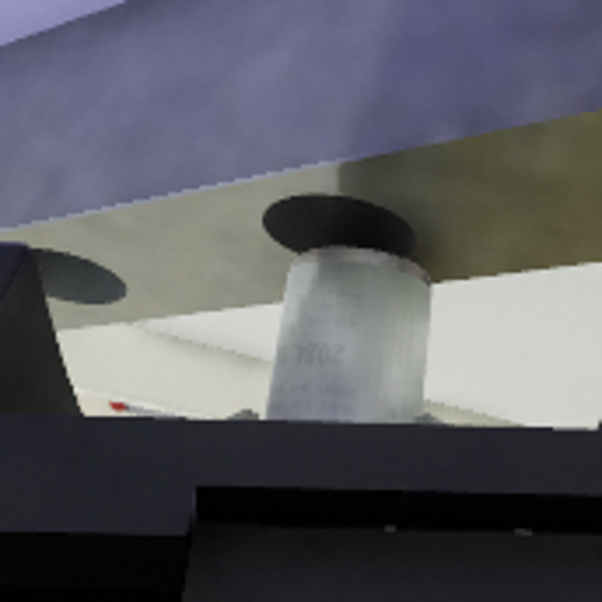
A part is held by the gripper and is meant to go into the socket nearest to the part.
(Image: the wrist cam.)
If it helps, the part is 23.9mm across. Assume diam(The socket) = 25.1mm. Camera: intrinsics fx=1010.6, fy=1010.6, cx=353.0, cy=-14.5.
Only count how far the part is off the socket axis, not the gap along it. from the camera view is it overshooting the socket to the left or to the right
to the right
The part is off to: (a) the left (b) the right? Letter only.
b
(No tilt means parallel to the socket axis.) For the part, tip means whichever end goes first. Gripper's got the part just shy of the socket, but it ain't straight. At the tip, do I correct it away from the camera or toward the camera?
Away
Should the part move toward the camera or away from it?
toward
